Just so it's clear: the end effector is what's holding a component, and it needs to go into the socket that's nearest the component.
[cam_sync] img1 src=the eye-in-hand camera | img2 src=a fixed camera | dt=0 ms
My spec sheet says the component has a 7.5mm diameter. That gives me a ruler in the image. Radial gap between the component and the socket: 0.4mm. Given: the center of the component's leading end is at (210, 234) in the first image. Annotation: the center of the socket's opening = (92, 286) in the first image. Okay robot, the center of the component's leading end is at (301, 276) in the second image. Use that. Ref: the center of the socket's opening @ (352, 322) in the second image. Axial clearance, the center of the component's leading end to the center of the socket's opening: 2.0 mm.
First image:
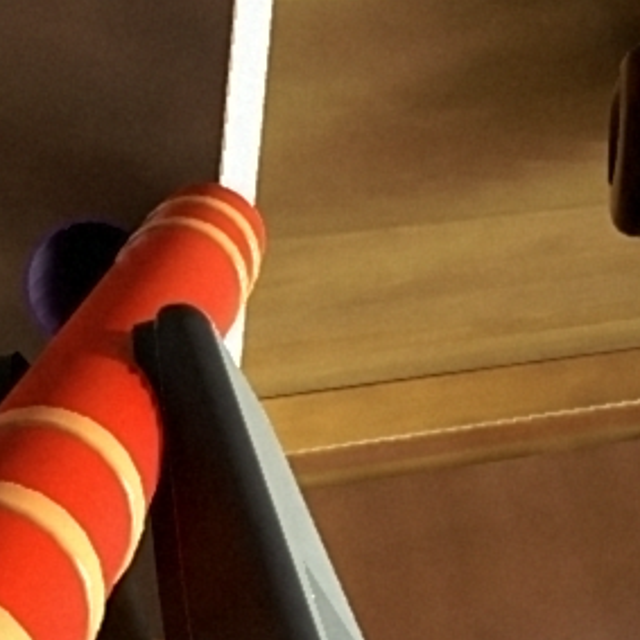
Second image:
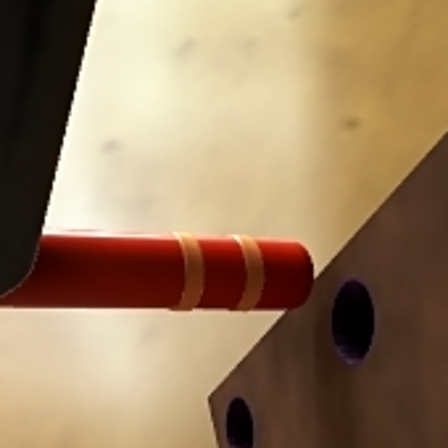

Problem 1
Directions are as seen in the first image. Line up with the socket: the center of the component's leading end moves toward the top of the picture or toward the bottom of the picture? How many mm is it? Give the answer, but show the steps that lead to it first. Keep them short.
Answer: Leading end at (210, 234), socket at (92, 286)
Gap along the axis ≈ 2.0 mm
Pushed straight in, it lands at (213, 230)
Its miss has a component of 58.1 px toward the top of the picture
Scale that way ≈ 15.22 px/mm
Offset = 58.1 / 15.22 = 3.8 mm
So: 3.8 mm down
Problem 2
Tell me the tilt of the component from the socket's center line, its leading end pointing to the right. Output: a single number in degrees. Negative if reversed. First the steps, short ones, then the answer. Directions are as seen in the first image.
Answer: Leading end at (210, 234)
50 mm back along its center line: (49, 493)
If it were straight, that would be at (78, 433)
The difference has a component of 30.3 px to the left
At about 26.21 px/mm, that's 30.3 / 26.21 = 1.2 mm
Its rear end leans asin(1.2 / 50) = 1° that way, so its leading end points to the right
So: 1
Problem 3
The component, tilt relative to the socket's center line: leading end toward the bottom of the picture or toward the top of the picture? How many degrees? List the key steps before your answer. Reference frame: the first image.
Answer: Leading end at (210, 234)
50 mm back along its center line: (49, 493)
If it were straight, that would be at (78, 433)
The difference has a component of 60.6 px toward the bottom of the picture
At about 25.57 px/mm, that's 60.6 / 25.57 = 2.4 mm
Its rear end leans asin(2.4 / 50) = 3° that way, so its leading end points toward the top of the picture
So: 3 degrees up
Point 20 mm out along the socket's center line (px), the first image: (34, 350)
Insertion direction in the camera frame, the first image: [0.10, -0.18, 0.98]
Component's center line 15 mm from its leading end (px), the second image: (175, 272)
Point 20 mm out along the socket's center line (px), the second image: (174, 323)
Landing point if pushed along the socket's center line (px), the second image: (317, 276)
